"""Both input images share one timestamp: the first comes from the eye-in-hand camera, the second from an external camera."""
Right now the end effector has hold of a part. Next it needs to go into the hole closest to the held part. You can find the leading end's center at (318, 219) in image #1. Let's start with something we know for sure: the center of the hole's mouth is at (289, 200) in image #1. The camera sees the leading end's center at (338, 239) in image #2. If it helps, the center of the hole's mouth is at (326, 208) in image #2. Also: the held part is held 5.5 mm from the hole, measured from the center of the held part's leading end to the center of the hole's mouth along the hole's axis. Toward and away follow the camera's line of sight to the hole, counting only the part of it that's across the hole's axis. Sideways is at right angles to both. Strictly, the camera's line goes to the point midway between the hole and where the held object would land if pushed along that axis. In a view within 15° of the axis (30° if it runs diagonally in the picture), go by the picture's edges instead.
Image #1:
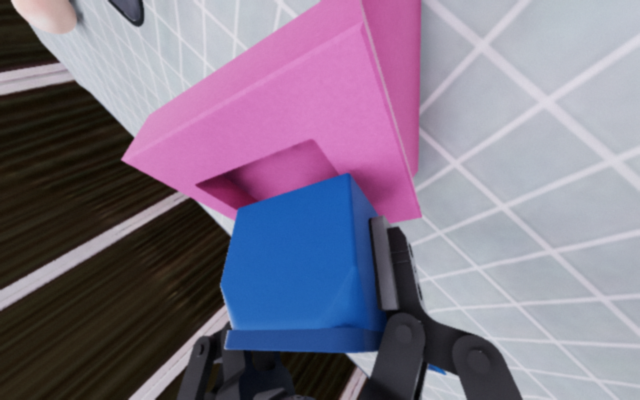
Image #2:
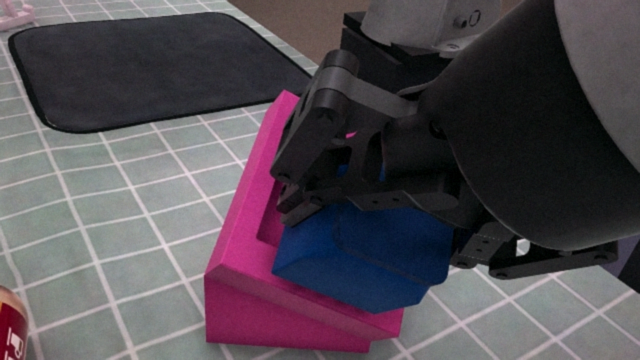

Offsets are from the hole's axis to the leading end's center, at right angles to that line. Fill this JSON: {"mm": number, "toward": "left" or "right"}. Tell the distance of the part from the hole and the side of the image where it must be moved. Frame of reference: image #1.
{"mm": 16.7, "toward": "left"}
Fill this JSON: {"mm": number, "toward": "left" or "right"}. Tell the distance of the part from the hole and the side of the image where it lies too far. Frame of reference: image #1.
{"mm": 16.7, "toward": "right"}
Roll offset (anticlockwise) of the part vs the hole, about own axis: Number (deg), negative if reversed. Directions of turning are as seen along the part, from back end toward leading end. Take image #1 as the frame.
1
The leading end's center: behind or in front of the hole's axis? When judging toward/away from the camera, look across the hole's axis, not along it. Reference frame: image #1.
behind
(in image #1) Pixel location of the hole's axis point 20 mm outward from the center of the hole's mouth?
(285, 236)
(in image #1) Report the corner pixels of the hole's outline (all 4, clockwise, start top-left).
(193, 184), (312, 137), (367, 214), (276, 233)
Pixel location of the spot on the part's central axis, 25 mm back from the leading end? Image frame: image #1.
(318, 264)
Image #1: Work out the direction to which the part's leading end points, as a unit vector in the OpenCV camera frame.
[0.01, -0.85, 0.53]
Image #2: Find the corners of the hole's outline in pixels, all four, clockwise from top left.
(291, 133), (387, 182), (364, 285), (255, 238)
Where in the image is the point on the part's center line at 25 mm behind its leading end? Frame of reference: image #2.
(362, 227)
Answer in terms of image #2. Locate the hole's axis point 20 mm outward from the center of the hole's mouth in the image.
(344, 197)
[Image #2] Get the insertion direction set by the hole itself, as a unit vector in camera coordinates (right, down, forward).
[-0.44, 0.33, 0.84]
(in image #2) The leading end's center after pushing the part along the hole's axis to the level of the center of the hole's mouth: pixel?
(333, 242)
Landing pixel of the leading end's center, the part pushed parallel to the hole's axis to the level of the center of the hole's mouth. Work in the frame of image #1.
(319, 211)
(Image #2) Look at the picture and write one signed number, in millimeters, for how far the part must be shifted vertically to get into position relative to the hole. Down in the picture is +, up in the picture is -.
-17.8 mm
